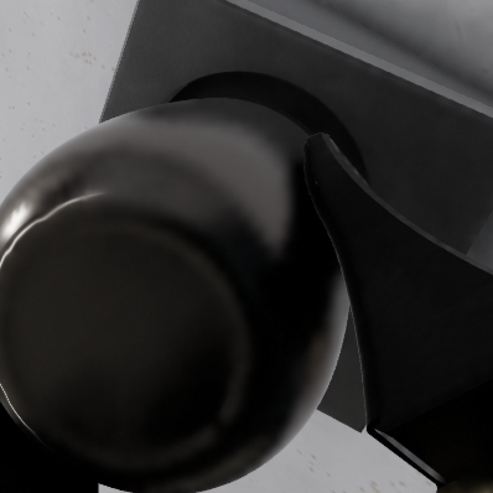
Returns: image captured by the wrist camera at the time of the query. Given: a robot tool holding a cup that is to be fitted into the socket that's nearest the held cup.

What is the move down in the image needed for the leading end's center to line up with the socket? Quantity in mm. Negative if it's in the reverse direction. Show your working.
Leading end at [227, 215], socket at [243, 195]
Gap along the axis ≈ 6.1 mm
Pushed straight in, it lands at [233, 207]
Its miss has a component of 13.1 px down in the image
Scale that way ≈ 3.16 px/mm
Offset = 13.1 / 3.16 = 4.1 mm
Answer: -4.1

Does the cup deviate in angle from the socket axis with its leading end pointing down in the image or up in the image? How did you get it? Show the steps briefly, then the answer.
Leading end at [227, 215]
50 mm back along its center line: [168, 289]
If it were straight, that would be at [153, 306]
The difference has a component of 18.5 px up in the image
At about 4.35 px/mm, that's 18.5 / 4.35 = 4.3 mm
Its back end leans asin(4.3 / 50) = 5° that way, so its leading end points down in the image
Answer: Down

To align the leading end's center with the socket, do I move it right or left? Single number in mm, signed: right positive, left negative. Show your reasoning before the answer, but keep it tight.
Leading end at [227, 215], socket at [243, 195]
Gap along the axis ≈ 6.1 mm
Pushed straight in, it lands at [233, 207]
Its miss has a component of 10.7 px left
Scale that way ≈ 3.24 px/mm
Offset = 10.7 / 3.24 = 3.3 mm
Answer: 3.3

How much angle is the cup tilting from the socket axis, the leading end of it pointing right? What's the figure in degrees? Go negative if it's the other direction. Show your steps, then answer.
Leading end at [227, 215]
50 mm back along its center line: [168, 289]
If it were straight, that would be at [153, 306]
The difference has a component of 14.7 px right
At about 4.52 px/mm, that's 14.7 / 4.52 = 3.3 mm
Its back end leans asin(3.3 / 50) = 4° that way, so its leading end points left
Answer: -4
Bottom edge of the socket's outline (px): [244, 307]
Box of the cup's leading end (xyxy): [113, 94, 349, 328]
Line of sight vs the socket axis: 26°
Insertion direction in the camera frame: [0.26, -0.23, 0.94]
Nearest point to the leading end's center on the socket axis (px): [237, 202]
